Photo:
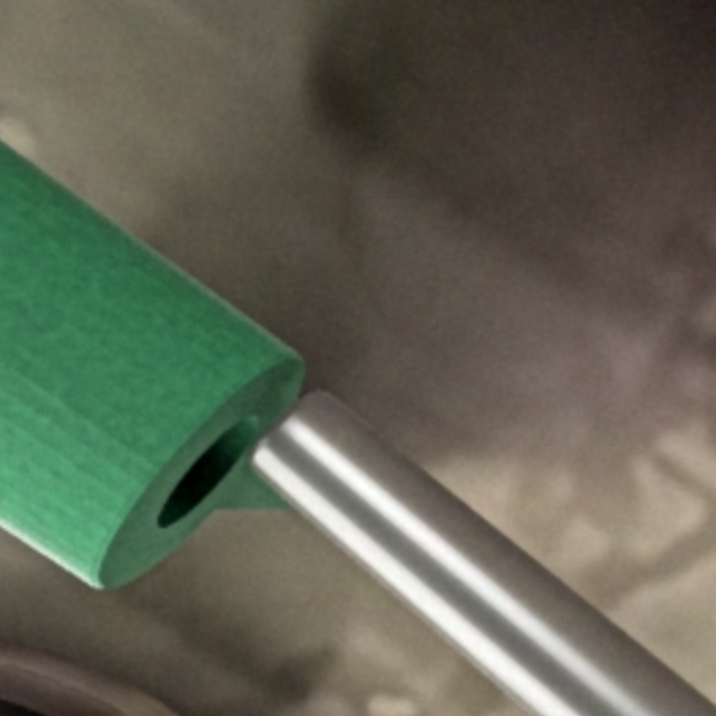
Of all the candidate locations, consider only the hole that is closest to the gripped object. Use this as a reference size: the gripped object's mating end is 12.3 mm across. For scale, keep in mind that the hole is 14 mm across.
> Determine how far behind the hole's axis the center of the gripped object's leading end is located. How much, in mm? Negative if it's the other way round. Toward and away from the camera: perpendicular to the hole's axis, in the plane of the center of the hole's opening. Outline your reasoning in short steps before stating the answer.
Leading end at (284, 425), hole at (209, 471)
Gap along the axis ≈ 3.3 mm
Pushed straight in, it lands at (255, 404)
Its miss has a component of 8.5 px toward the viewer
Scale that way ≈ 2.41 px/mm
Offset = 8.5 / 2.41 = 3.5 mm
=> -3.5

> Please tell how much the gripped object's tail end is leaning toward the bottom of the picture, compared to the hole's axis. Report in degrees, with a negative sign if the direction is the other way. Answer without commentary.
5

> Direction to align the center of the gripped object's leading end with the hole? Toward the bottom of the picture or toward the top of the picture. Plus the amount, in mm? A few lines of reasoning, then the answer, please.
Leading end at (284, 425), hole at (209, 471)
Gap along the axis ≈ 3.3 mm
Pushed straight in, it lands at (255, 404)
Its miss has a component of 81.8 px toward the top of the picture
Scale that way ≈ 10.43 px/mm
Offset = 81.8 / 10.43 = 7.8 mm
=> down, 7.8 mm

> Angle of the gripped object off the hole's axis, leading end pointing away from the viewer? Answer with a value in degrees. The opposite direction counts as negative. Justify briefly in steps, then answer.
If it were straight, the gripped object would be seen about 79° from end-on
It's seen about 77° from end-on
Its tail end leans 79 - 77 = 2° toward the viewer, so its leading end points away from the viewer
=> 2

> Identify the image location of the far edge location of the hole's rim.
(223, 478)

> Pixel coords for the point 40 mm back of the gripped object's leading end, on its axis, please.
(591, 682)

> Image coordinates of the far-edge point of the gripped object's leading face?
(293, 433)

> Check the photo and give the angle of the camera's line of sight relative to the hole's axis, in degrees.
77 degrees

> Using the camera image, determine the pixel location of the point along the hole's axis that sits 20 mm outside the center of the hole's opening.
(377, 587)

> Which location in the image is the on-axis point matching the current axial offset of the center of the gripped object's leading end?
(237, 491)

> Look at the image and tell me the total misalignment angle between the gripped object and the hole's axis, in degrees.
5 degrees
